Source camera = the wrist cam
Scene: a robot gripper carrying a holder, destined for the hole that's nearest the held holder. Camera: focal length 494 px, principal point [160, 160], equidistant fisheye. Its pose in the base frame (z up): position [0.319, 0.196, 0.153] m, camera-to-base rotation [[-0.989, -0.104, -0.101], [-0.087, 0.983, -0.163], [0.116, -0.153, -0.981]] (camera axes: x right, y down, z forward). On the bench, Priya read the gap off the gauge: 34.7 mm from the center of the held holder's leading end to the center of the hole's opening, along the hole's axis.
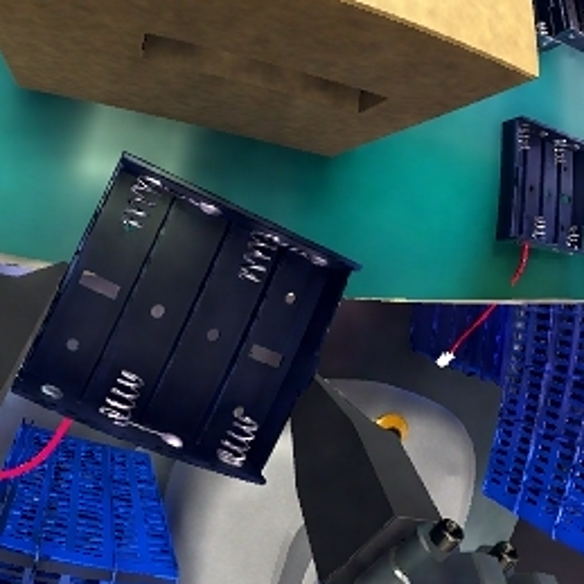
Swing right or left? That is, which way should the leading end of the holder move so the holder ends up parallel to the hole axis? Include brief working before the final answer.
Leading end at [242, 212]
50 mm back along its center line: [154, 405]
If it were straight, that would be at [201, 415]
The difference has a component of 46.9 px left
At about 4.26 px/mm, that's 46.9 / 4.26 = 11.0 mm
Its rear end leans asin(11.0 / 50) = 13° that way, so its leading end points right
=> left

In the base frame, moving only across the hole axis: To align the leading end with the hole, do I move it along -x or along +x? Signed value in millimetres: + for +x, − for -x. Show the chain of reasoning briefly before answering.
Move right ≈ 0.4 mm, along [-0.96, 0.10, 0.27]
Move to the far side ≈ -0.4 mm, along [-0.27, 0.03, -0.96]
x: 0.4 × -0.96 + -0.4 × -0.27 = -0.3 mm
=> -0.3

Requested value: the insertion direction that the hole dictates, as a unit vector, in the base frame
[-0.11, -0.99, 0.00]

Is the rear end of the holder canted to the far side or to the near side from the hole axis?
near side

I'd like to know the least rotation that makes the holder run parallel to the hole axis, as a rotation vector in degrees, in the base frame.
[-2, 0, 14]
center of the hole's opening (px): [265, 75]
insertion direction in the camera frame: [0.19, -0.97, 0.17]
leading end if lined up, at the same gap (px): [244, 212]
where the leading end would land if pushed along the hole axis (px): [264, 76]
